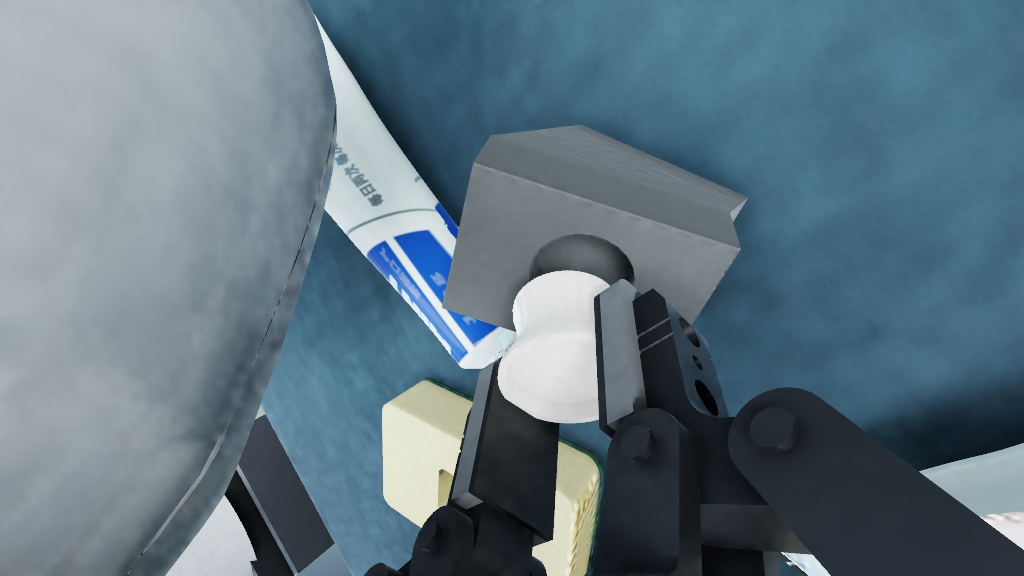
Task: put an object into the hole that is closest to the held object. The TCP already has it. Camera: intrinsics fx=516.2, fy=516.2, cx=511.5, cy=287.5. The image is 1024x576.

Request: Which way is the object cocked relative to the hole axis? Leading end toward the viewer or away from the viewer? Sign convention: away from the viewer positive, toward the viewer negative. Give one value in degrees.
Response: -5
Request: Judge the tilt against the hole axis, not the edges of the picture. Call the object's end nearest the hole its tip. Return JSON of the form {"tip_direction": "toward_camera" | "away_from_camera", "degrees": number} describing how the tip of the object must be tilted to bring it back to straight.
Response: {"tip_direction": "away_from_camera", "degrees": 5}
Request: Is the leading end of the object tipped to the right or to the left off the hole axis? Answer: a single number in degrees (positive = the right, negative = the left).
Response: -8
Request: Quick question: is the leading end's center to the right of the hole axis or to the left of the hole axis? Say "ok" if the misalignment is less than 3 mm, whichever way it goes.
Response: ok
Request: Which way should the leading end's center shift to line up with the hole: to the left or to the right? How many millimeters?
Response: 2 mm right
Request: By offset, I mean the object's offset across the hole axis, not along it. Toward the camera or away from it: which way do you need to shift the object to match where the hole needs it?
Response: Away
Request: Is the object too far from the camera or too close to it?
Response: Too close to the camera, by 1 mm.
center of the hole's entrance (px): (580, 279)
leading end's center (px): (566, 311)
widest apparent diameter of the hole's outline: 107 px
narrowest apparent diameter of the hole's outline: 86 px
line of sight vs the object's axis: 44°
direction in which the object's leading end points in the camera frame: [0.06, -0.66, 0.75]
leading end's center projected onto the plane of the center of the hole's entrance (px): (572, 276)
